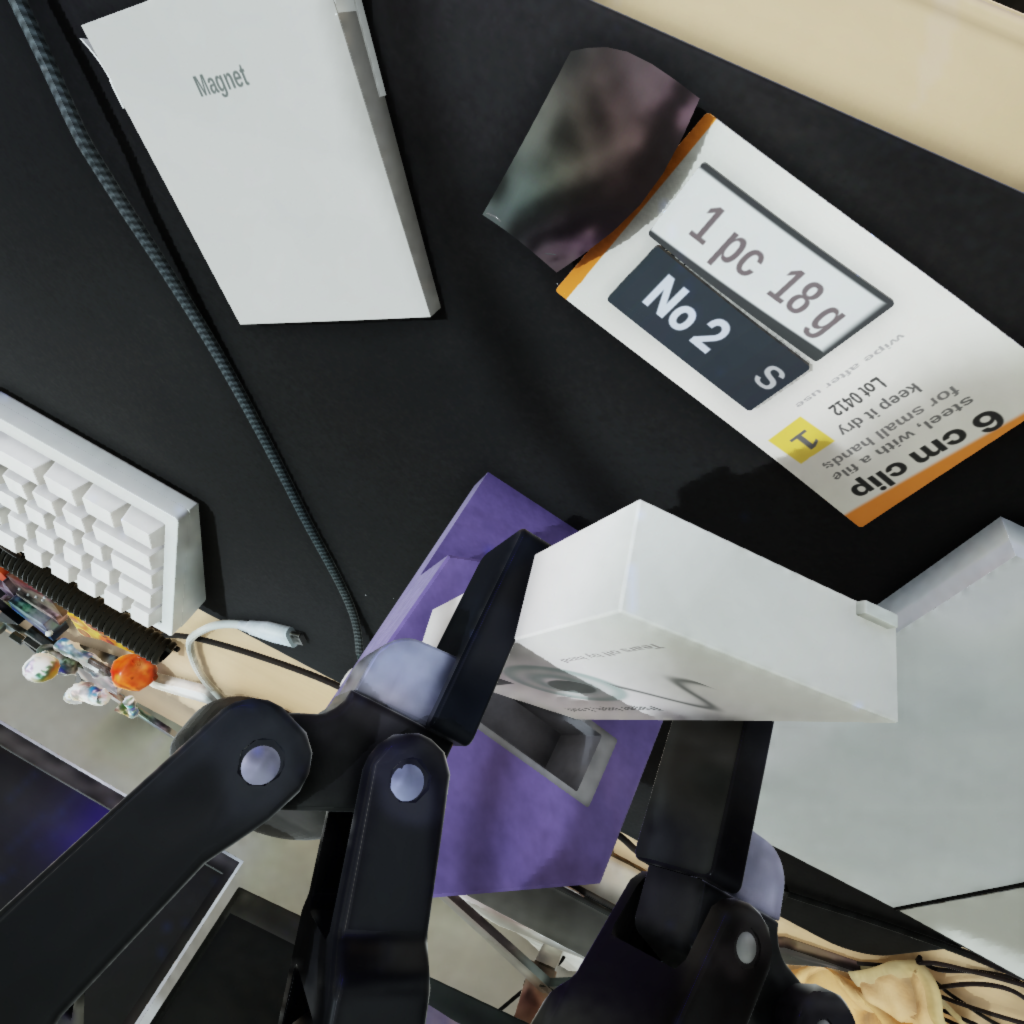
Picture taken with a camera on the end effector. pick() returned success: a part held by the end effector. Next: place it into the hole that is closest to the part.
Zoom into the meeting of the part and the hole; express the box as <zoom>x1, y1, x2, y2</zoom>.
<zoom>290, 390, 880, 980</zoom>
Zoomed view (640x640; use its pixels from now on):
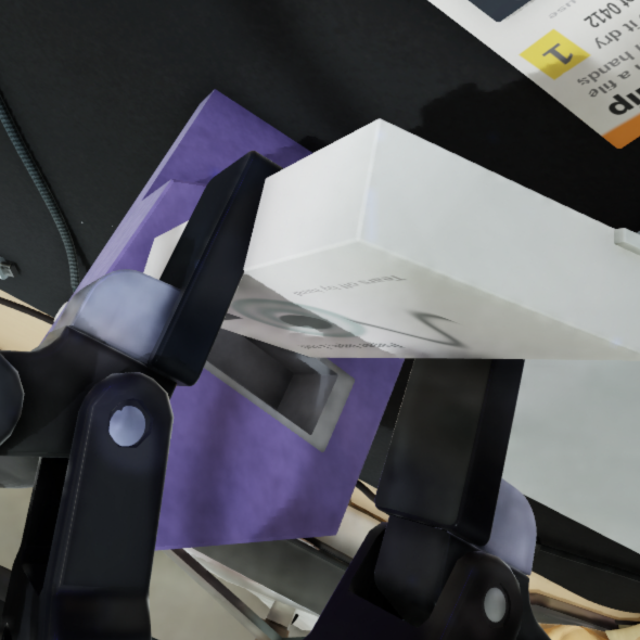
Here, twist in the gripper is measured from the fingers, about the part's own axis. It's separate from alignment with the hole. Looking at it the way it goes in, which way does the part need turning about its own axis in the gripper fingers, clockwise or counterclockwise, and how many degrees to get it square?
11° clockwise
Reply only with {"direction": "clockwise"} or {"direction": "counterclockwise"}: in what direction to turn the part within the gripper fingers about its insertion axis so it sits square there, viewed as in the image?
{"direction": "clockwise"}
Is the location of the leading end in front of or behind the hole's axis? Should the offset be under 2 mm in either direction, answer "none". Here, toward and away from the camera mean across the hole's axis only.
in front
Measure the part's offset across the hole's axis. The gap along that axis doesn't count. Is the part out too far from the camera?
No
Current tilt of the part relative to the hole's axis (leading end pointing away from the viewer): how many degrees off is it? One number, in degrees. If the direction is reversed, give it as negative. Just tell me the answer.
1
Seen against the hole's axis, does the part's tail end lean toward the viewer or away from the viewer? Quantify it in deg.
1 deg toward
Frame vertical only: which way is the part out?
Toward the top
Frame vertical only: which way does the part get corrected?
Toward the bottom
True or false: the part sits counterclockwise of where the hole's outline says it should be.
True.
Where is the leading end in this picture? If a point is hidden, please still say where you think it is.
(234, 298)
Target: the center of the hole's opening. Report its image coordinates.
(252, 351)
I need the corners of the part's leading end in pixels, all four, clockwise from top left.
(153, 237), (323, 297), (312, 357), (134, 300)
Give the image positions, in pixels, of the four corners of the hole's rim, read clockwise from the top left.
(193, 266), (338, 374), (311, 436), (157, 325)
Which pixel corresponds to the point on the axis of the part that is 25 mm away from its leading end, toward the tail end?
(280, 290)
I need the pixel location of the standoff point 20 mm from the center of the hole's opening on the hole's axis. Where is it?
(289, 350)
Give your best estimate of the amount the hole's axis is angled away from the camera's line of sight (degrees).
26
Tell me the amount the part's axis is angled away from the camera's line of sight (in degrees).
24
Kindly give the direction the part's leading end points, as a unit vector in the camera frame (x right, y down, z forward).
[-0.41, 0.30, 0.86]
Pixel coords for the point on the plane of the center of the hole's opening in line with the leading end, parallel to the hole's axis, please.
(222, 301)
